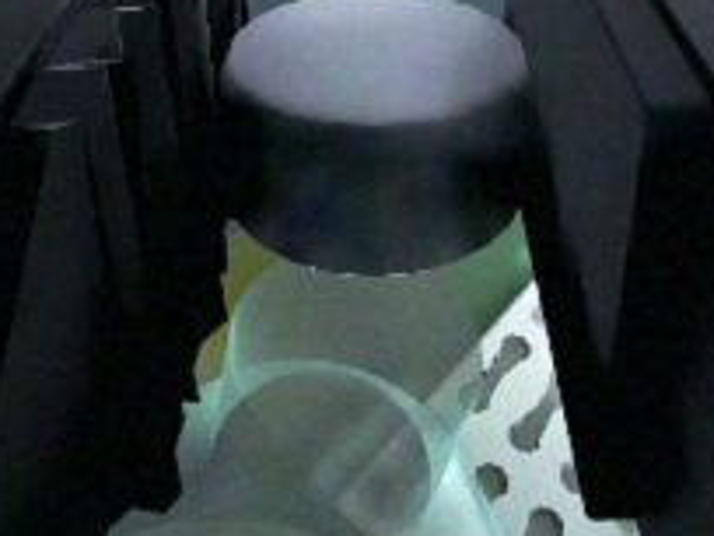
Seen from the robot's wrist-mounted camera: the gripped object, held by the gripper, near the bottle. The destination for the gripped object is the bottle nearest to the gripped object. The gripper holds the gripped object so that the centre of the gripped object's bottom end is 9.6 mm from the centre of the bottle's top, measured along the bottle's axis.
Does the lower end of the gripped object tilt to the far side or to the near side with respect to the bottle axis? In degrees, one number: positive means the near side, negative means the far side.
9
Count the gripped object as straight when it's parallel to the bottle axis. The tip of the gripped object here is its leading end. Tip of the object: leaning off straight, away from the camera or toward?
Toward
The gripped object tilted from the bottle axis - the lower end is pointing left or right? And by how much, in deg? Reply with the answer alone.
Right, 13 degrees
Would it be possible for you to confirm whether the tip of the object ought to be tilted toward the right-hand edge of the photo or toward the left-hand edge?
It ought to be tilted toward the left-hand edge.
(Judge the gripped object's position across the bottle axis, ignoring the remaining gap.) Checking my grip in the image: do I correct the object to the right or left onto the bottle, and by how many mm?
Right, 2.0 mm
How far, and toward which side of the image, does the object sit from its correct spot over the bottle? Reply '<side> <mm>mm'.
left 2.0mm
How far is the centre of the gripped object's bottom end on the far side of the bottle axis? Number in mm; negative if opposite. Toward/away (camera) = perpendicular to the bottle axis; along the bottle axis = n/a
8.5
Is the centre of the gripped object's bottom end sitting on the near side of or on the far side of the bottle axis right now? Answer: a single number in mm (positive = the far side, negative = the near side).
8.5
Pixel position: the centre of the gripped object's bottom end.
(377, 191)
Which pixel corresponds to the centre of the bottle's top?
(358, 343)
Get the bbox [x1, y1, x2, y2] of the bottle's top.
[227, 244, 483, 466]
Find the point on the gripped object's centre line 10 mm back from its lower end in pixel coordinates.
(376, 88)
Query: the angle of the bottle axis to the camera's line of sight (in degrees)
37 degrees
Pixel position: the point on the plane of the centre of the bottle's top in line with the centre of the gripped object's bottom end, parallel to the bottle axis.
(357, 263)
